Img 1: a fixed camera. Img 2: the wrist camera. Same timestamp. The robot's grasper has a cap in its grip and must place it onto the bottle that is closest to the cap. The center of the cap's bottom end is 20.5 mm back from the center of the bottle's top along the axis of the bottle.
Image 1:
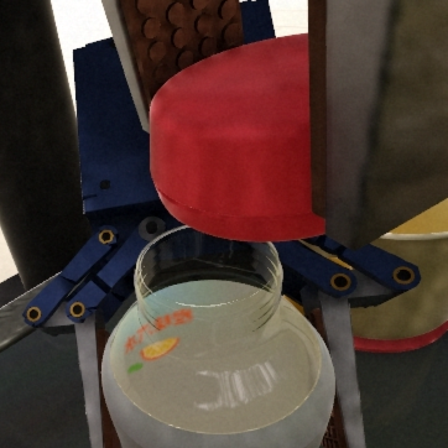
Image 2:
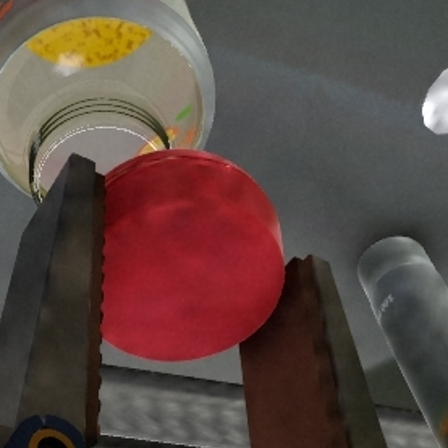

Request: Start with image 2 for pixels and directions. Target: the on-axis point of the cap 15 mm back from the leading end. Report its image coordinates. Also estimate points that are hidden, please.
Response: (179,279)
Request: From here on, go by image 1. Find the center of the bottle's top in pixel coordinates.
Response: (203,260)
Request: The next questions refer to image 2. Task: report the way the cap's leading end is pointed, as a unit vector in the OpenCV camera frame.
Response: [-0.06, -0.62, 0.78]
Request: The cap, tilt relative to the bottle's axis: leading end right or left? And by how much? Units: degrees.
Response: right, 1°
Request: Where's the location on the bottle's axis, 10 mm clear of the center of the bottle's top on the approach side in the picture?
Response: (106,212)
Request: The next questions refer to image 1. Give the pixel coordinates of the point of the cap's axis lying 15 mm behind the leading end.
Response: (273,94)
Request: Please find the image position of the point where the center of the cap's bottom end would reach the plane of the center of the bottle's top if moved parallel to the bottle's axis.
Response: (262,269)
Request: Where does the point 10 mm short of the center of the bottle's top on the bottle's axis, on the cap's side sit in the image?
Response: (202,222)
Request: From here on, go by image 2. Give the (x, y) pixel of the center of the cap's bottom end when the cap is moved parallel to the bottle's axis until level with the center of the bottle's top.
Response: (159,175)
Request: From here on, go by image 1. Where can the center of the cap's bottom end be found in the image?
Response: (269,180)
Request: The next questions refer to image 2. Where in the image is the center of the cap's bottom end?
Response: (171,230)
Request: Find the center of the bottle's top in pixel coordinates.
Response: (103,186)
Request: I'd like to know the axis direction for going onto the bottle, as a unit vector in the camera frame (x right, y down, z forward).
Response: [-0.08, -0.60, 0.79]
